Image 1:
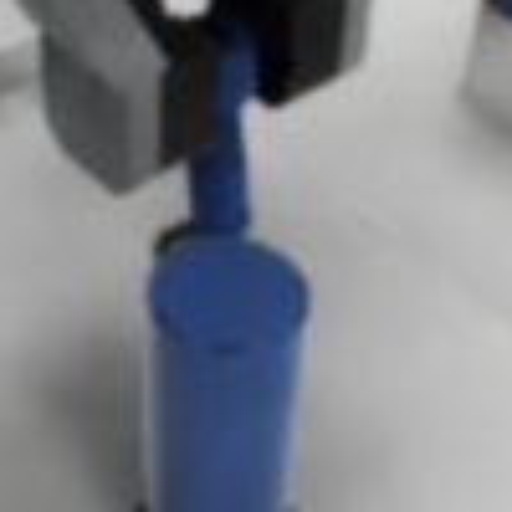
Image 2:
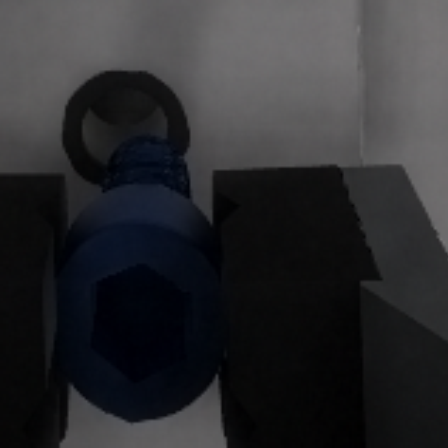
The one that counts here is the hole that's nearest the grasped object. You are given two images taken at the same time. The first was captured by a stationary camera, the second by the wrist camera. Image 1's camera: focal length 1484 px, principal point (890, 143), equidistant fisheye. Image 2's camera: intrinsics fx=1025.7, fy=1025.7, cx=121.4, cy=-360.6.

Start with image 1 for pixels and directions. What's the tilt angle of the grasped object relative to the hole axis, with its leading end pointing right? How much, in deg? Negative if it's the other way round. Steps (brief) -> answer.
Leading end at (222, 223)
10 mm back along its center line: (214, 162)
If it were straight, that would be at (226, 166)
The difference has a component of 12.8 px left
At about 7.44 px/mm, that's 12.8 / 7.44 = 1.7 mm
Its rear end leans asin(1.7 / 10) = 10° that way, so its leading end points right
Final answer: 10

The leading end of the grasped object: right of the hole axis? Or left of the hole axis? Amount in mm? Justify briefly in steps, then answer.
Leading end at (222, 223), hole at (200, 251)
Gap along the axis ≈ 5.4 mm
Pushed straight in, it lands at (219, 252)
Its miss has a component of 19.4 px right
Scale that way ≈ 7.1 px/mm
Offset = 19.4 / 7.1 = 2.7 mm
Final answer: right, 2.7 mm

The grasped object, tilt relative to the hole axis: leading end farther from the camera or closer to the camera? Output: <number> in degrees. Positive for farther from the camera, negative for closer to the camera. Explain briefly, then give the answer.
Leading end at (222, 223)
10 mm back along its center line: (214, 162)
If it were straight, that would be at (226, 166)
The difference has a component of 5.0 px farther from the camera
At about 4.95 px/mm, that's 5.0 / 4.95 = 1.0 mm
Its rear end leans asin(1.0 / 10) = 6° that way, so its leading end points closer to the camera
Final answer: -6
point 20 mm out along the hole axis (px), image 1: (208, 137)
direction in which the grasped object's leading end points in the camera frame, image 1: [-0.15, 0.83, 0.53]
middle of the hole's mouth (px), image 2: (125, 131)
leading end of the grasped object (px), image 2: (146, 177)
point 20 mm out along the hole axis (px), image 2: (129, 251)
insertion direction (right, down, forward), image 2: [-0.02, -0.02, 1.00]
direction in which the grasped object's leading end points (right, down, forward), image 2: [0.04, 0.17, 0.98]
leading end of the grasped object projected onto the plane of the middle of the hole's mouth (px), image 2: (144, 149)
